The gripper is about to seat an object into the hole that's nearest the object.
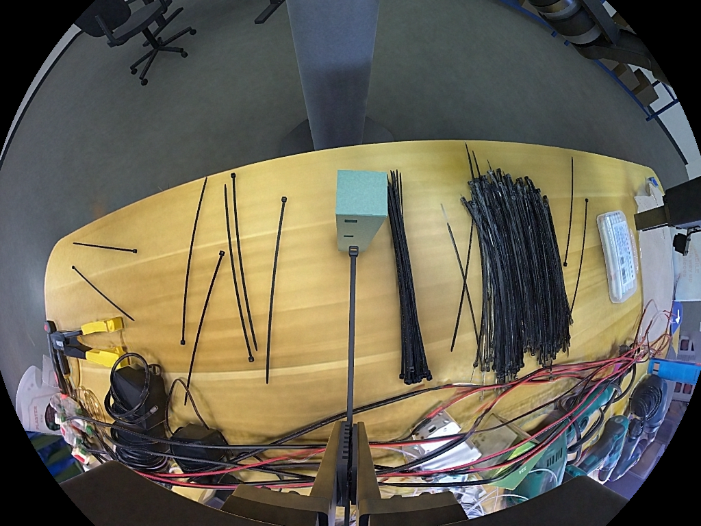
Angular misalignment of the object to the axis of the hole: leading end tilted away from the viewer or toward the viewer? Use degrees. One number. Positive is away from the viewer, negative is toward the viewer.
12
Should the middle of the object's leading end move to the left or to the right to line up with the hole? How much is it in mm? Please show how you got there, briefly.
Leading end at [353, 246], hole at [350, 221]
Gap along the axis ≈ 15.3 mm
Pushed straight in, it lands at [354, 219]
Its miss has a component of 3.4 px to the right
Scale that way ≈ 1.8 px/mm
Offset = 3.4 / 1.8 = 1.9 mm
=> 1.9 mm left
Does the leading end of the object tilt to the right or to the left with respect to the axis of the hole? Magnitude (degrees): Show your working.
Leading end at [353, 246]
50 mm back along its center line: [351, 341]
If it were straight, that would be at [351, 339]
The difference has a component of 0.3 px to the right
At about 1.95 px/mm, that's 0.3 / 1.95 = 0.2 mm
Its back end leans asin(0.2 / 50) = 0° that way
=> 0 degrees
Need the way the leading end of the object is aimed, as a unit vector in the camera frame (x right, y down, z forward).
[0.02, -0.95, 0.32]
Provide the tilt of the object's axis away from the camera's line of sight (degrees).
68
